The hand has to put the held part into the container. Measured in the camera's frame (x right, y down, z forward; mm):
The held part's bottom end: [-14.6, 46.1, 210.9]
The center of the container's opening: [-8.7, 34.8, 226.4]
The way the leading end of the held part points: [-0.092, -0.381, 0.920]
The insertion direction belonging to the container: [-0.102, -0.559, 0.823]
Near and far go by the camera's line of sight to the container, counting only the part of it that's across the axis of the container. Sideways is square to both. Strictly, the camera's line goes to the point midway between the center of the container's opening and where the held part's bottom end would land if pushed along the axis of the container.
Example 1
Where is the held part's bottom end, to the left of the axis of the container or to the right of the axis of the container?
Left
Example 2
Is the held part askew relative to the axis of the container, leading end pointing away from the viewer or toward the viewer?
Away
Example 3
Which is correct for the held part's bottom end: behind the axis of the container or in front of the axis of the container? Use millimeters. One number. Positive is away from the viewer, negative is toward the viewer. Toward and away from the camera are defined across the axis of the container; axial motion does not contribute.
0.4
